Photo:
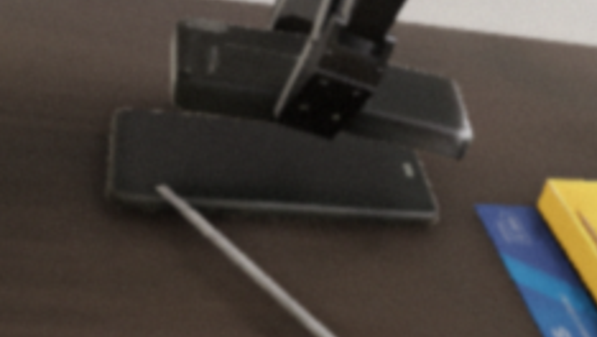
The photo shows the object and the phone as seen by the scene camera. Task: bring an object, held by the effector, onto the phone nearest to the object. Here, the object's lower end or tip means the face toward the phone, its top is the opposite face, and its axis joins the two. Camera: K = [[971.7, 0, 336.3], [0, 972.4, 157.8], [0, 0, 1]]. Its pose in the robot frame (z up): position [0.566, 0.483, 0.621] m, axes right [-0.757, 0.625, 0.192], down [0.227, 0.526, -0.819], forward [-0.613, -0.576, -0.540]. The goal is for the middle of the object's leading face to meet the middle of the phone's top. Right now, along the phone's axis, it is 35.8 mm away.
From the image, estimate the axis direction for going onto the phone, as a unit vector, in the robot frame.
[0.00, 0.00, -1.00]
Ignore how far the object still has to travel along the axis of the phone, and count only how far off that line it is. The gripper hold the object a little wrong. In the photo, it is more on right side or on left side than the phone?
Right side
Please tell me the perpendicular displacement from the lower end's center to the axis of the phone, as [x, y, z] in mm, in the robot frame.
[9.0, -9.3, 0.0]
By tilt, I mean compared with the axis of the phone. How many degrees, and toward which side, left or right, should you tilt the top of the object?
3 degrees, left
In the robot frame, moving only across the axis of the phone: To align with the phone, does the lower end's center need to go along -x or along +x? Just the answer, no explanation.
+x
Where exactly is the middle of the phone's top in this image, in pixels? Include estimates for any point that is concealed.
(274, 159)
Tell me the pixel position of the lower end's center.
(314, 100)
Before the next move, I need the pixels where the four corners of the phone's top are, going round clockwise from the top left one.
(113, 105), (410, 130), (443, 216), (107, 194)
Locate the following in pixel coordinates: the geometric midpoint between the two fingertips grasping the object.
(292, 92)
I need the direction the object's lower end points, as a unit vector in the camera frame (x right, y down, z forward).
[-0.24, 0.82, 0.52]
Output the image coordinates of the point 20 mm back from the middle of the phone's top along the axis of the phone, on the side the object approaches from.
(281, 123)
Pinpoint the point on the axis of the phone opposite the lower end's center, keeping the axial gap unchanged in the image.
(286, 93)
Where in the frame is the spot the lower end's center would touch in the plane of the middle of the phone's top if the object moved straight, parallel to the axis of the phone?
(301, 165)
